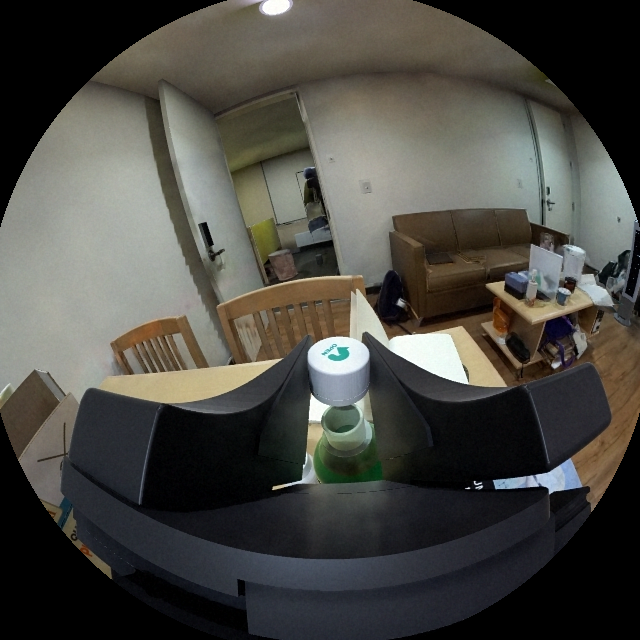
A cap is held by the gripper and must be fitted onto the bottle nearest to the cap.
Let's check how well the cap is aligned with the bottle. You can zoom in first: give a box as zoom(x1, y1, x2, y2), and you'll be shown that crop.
zoom(280, 330, 400, 450)
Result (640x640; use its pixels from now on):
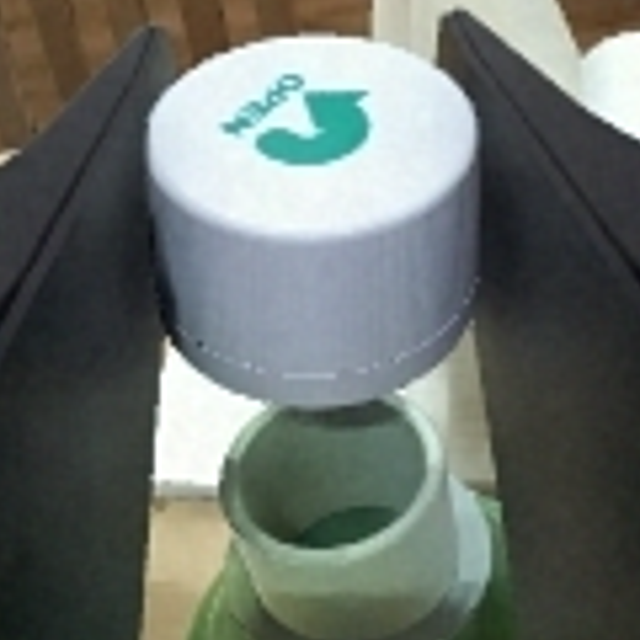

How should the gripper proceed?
Swing the cap's upper end 9° left, pivoting on its leading end. Shift the cap 3.6 mm left and 2.8 mm closer to the camera. Then slide it straight on.

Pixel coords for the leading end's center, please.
x=316, y=289

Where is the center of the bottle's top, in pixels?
x=329, y=468

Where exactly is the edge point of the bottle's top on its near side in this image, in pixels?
x=354, y=560

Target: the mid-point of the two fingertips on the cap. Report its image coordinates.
x=295, y=42

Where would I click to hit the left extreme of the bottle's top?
x=217, y=496

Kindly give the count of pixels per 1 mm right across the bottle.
9.1

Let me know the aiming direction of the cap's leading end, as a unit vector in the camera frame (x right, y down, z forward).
[0.07, 0.88, 0.48]

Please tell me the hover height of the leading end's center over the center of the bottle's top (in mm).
25.4

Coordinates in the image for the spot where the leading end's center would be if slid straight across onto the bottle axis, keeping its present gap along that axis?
x=286, y=318

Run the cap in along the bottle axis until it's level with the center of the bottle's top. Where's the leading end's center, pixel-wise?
x=355, y=440
